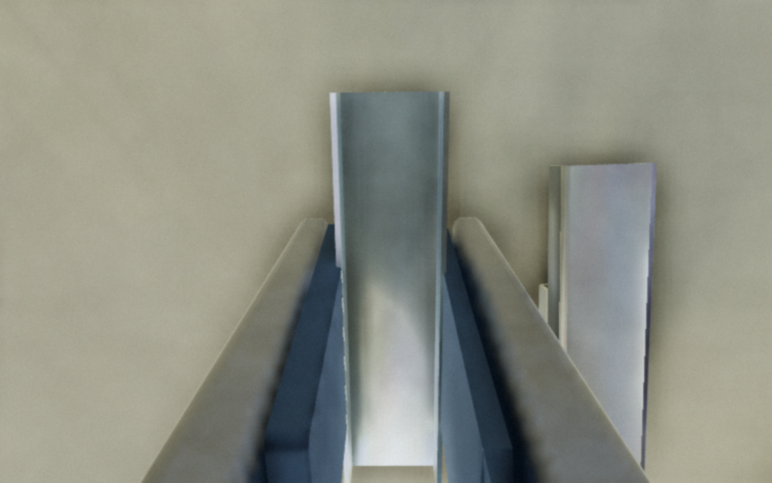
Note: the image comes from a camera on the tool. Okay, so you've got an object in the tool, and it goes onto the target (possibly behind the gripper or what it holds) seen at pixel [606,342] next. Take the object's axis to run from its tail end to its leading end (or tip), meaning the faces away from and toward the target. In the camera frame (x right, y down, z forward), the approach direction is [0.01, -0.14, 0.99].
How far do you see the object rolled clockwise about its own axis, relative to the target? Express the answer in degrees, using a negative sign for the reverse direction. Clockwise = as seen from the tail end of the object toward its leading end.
+1

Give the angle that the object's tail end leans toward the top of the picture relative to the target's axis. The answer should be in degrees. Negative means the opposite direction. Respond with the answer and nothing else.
-8

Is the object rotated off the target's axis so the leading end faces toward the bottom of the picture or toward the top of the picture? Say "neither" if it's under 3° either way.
up

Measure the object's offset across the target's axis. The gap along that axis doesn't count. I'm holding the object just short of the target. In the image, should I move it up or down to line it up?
down
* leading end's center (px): (391, 295)
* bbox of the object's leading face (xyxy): [335, 91, 444, 463]
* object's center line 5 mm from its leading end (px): (391, 311)
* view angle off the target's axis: 28°
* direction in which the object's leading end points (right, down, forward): [0.00, -0.27, 0.96]
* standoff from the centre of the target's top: 4.2 mm
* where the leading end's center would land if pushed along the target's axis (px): (391, 288)
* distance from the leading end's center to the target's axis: 30.7 mm
